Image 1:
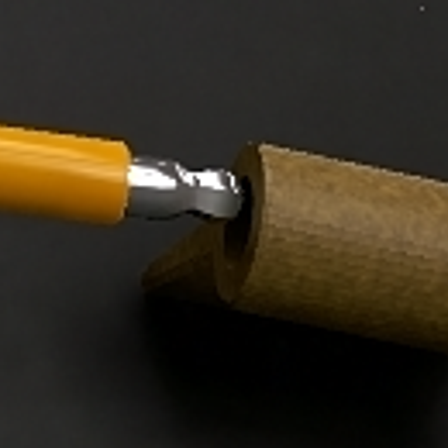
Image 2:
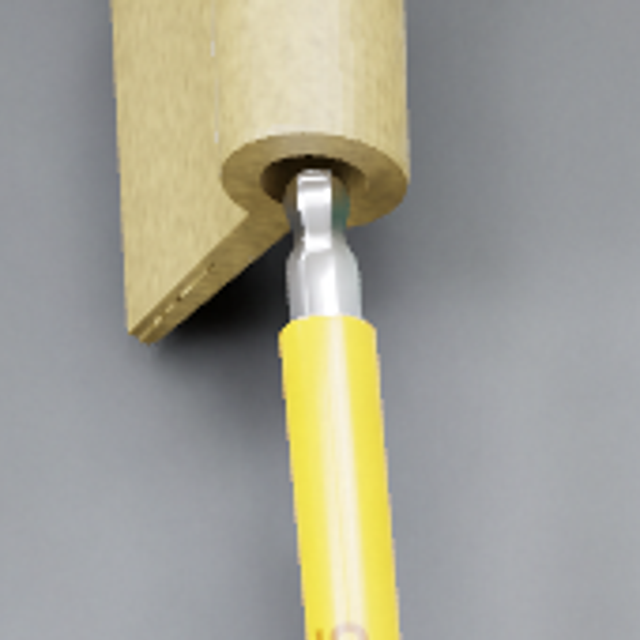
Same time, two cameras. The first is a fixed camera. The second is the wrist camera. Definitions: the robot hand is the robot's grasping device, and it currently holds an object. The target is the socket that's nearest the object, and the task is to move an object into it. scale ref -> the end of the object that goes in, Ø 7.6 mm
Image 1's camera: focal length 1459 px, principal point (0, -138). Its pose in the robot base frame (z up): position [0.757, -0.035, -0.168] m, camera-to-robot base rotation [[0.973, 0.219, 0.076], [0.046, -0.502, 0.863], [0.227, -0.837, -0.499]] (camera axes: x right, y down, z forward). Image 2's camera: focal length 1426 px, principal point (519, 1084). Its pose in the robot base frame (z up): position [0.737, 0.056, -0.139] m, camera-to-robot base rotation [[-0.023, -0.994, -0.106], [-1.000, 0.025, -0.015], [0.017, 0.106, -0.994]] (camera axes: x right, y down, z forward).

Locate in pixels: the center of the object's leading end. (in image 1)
(237, 199)
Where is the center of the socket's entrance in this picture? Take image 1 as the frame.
(238, 221)
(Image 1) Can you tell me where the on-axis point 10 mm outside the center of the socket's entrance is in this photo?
(137, 200)
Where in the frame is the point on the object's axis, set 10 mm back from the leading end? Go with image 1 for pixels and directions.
(134, 185)
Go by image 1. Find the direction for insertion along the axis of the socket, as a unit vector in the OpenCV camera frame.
[0.97, 0.22, 0.08]
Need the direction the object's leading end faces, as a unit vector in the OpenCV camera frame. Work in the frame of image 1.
[0.98, 0.15, 0.09]
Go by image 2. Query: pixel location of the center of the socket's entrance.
(314, 183)
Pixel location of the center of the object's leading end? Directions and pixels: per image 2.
(314, 178)
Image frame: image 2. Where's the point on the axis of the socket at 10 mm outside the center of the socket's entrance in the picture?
(319, 314)
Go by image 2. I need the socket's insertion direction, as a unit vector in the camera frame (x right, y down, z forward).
[-0.02, -0.99, -0.11]
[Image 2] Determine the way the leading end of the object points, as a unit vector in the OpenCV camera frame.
[-0.07, -0.98, -0.16]
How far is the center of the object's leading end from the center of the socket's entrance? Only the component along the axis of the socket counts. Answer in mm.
1.0 mm
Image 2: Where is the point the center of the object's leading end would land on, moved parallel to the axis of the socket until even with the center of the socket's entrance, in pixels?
(313, 164)
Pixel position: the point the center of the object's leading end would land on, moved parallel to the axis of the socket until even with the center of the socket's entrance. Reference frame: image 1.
(248, 201)
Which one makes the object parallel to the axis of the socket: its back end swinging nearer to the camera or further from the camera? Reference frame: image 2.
Nearer
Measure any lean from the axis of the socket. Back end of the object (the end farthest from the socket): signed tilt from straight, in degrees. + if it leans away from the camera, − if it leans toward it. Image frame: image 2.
2.8°
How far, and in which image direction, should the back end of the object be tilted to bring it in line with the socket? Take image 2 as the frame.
3.2° to the left
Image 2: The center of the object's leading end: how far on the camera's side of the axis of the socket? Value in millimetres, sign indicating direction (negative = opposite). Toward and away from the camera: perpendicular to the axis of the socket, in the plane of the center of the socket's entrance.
3.0
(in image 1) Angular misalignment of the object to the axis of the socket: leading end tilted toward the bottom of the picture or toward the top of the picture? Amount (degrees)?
4.3° up
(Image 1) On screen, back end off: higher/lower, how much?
Lower, 4.3°
